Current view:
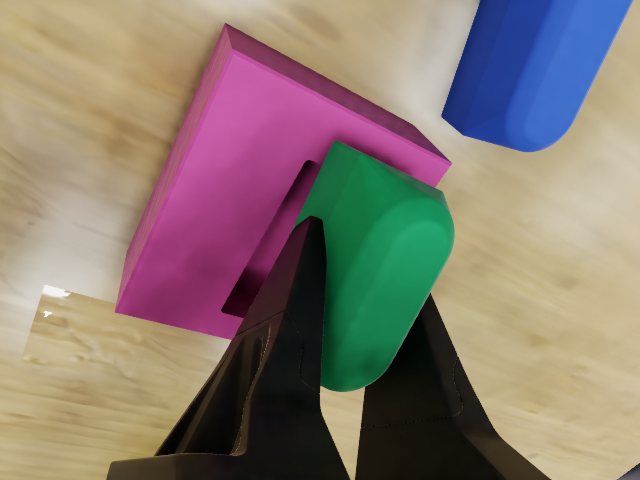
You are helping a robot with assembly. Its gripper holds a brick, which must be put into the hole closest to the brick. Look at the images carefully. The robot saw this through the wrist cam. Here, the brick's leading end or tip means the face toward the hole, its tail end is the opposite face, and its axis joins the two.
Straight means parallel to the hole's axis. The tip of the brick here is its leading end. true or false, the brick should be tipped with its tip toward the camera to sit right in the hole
true
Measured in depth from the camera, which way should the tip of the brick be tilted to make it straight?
Toward the camera
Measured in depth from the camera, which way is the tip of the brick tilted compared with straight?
Away from the camera
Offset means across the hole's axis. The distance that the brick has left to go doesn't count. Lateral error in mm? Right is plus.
9.9 mm
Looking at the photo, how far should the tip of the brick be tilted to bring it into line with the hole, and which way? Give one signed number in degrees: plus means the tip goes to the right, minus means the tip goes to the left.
12°
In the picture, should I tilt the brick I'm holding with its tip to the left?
No
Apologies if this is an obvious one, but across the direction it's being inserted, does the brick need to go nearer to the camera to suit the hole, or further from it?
further
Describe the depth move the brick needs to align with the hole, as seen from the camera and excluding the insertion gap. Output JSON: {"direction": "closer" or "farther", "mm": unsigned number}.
{"direction": "farther", "mm": 6.6}
